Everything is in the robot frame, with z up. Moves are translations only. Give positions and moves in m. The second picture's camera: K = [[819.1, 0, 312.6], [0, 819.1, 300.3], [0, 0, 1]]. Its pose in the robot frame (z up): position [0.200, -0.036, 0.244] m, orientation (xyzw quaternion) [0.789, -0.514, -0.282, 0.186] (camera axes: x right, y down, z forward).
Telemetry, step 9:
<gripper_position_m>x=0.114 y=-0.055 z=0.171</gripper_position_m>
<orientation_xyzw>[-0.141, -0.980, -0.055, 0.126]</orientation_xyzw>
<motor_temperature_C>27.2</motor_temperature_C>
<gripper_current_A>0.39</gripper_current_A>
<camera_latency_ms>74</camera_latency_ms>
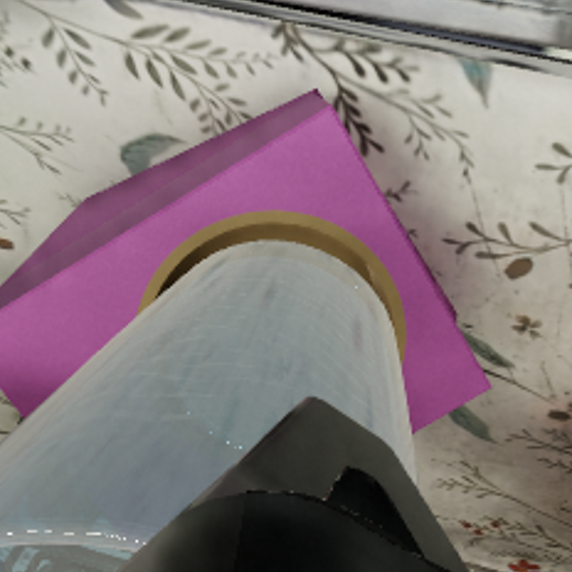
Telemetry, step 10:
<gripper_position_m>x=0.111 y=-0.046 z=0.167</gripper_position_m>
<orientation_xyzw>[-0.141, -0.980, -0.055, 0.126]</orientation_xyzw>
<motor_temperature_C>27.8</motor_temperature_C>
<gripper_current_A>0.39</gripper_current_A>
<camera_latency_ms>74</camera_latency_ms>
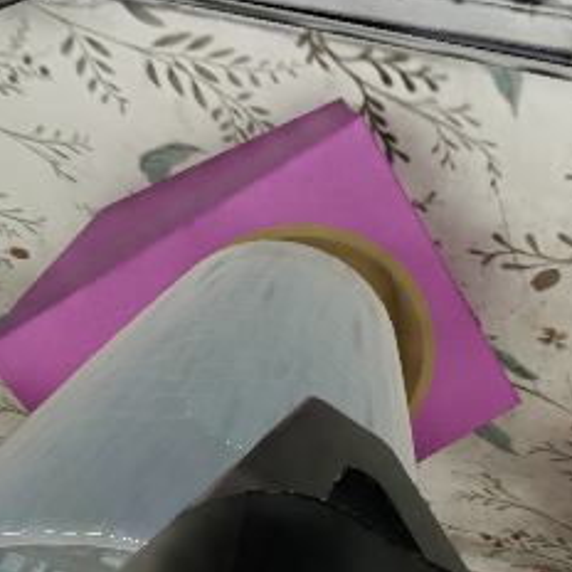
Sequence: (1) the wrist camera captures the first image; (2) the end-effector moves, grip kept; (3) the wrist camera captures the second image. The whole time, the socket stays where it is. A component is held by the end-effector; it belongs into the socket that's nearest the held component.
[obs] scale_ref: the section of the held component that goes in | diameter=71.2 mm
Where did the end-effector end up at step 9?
x=0.114 y=-0.055 z=0.171
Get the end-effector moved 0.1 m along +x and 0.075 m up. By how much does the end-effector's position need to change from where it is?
x=0.100 y=0.000 z=0.075
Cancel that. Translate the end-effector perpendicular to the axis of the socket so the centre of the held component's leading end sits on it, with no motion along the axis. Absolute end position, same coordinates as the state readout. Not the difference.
x=0.108 y=-0.054 z=0.166
